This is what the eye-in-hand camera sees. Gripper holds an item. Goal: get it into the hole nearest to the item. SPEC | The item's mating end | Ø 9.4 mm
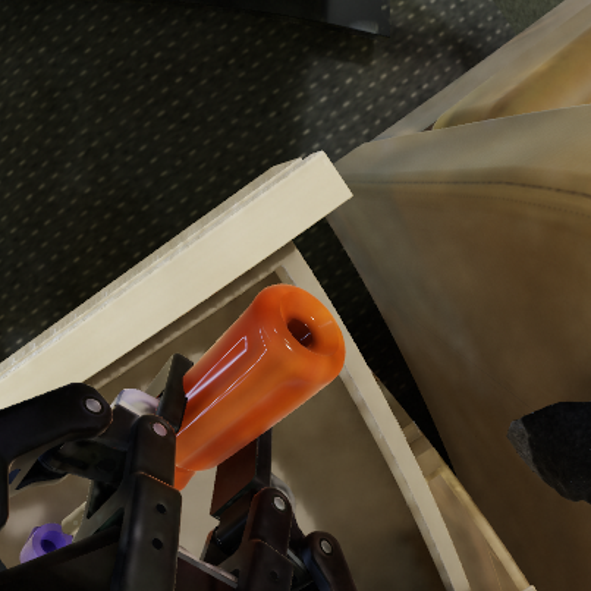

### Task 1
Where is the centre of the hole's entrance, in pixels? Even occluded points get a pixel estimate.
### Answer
[53, 542]

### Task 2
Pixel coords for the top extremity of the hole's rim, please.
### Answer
[53, 530]

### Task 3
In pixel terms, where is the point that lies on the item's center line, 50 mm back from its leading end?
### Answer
[99, 503]

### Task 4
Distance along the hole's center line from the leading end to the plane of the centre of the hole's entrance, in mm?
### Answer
Can't tell exactly from this far: probably 0 to 33 mm. A closer look would help.

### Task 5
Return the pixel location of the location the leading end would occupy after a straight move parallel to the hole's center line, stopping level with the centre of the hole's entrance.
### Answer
[50, 544]

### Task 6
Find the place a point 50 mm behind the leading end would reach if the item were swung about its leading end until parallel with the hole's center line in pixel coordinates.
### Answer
[87, 503]

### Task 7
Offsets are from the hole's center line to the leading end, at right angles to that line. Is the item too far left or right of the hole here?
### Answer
left

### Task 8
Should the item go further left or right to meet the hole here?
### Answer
right

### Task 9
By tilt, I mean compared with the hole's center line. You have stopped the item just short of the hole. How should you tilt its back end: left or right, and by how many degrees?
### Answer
Left, 7°

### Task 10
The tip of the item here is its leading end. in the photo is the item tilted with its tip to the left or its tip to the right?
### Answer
left

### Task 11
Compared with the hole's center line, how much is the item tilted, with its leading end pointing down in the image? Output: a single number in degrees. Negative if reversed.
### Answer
1
